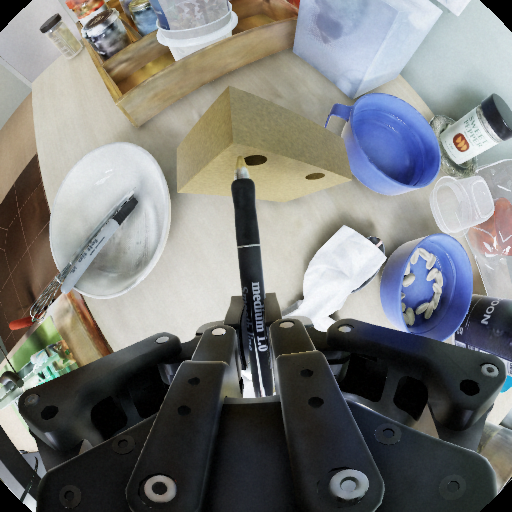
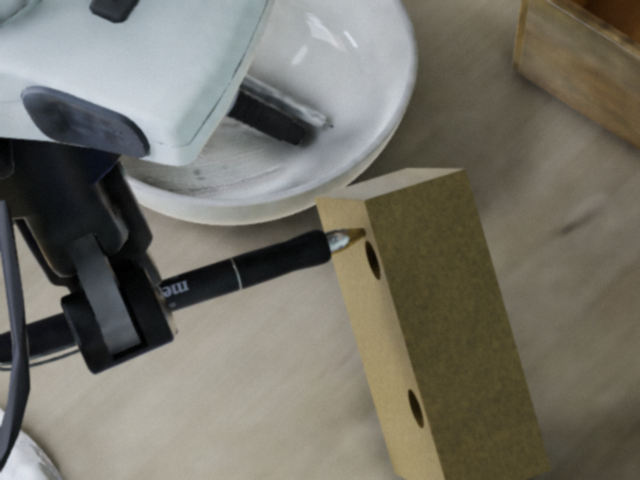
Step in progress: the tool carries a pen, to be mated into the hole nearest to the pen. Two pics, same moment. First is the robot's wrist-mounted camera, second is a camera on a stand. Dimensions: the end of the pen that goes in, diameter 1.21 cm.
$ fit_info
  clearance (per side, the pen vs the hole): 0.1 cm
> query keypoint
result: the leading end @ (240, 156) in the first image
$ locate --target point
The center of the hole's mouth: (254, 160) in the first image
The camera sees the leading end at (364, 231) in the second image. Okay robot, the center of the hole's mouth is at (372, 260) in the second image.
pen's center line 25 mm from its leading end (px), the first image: (244, 202)
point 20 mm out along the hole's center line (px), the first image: (258, 195)
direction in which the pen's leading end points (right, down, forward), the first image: [-0.10, -1.00, 0.01]
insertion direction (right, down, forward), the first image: [-0.10, -0.99, 0.03]
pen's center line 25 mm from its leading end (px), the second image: (295, 254)
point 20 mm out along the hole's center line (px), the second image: (317, 277)
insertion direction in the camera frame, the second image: [0.93, -0.29, 0.20]
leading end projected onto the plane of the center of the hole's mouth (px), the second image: (365, 231)
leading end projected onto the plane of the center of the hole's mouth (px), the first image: (240, 156)
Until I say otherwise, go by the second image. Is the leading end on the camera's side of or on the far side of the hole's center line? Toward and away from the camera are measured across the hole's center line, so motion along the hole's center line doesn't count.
camera's side
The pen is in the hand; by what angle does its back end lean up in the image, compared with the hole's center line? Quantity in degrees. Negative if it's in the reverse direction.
-0.5
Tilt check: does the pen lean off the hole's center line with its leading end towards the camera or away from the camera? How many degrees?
0.9° towards
